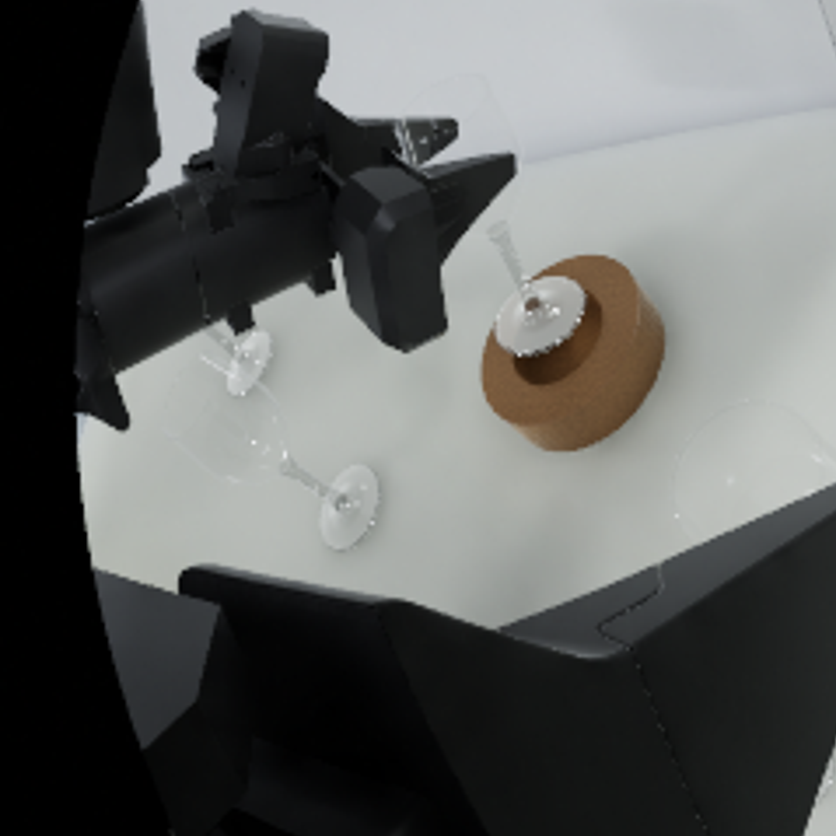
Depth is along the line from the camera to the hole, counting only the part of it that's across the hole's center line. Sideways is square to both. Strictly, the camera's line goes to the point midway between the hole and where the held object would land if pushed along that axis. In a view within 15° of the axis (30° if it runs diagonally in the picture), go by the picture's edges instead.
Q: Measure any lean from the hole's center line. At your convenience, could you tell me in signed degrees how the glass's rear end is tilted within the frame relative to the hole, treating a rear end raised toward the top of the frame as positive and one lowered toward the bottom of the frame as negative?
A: +11°
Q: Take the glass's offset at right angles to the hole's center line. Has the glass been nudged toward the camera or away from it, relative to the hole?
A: Away from it
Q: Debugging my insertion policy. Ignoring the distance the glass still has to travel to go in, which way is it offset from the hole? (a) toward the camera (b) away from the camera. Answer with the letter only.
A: b
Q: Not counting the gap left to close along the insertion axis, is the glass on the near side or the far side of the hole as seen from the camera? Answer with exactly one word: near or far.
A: far
